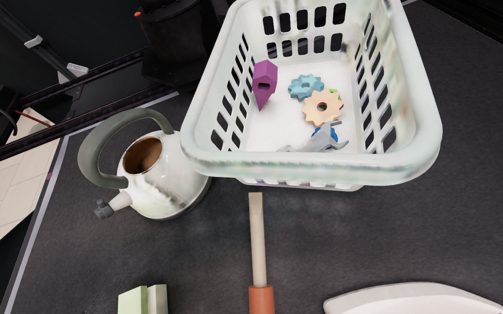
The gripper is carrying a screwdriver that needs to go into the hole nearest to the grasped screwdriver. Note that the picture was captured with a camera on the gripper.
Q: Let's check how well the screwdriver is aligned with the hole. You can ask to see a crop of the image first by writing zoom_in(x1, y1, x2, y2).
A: zoom_in(140, 40, 370, 270)
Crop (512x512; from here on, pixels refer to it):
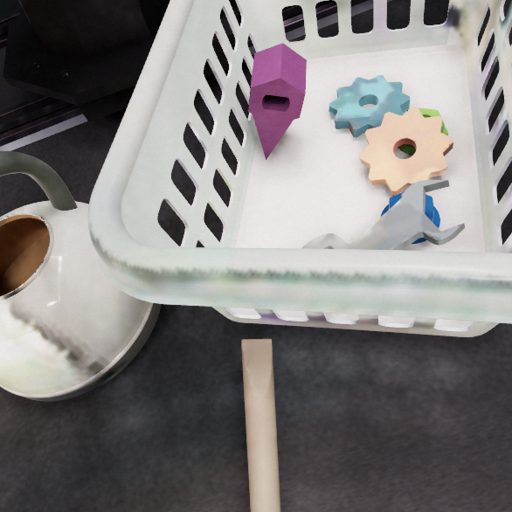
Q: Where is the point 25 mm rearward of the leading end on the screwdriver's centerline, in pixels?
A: (259, 398)
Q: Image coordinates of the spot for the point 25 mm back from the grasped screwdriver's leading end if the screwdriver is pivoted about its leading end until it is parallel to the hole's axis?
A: (251, 397)
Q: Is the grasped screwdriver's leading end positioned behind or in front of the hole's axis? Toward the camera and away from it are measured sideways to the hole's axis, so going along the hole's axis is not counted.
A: in front
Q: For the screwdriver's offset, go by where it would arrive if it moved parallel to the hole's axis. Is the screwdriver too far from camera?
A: No
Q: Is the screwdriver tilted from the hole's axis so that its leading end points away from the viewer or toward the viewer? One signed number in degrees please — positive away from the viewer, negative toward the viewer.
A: -5
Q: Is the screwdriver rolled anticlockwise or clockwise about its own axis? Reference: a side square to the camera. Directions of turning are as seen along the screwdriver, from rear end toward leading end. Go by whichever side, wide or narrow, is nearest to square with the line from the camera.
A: clockwise
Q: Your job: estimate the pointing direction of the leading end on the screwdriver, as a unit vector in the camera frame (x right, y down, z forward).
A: [-0.05, -0.91, 0.41]
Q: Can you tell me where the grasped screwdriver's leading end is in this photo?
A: (256, 339)
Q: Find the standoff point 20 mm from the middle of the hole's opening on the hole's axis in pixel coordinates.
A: (273, 127)
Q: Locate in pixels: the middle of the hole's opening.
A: (275, 103)
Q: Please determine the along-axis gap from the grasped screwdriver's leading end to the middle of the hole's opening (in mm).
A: 150
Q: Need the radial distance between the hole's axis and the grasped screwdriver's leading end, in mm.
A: 2
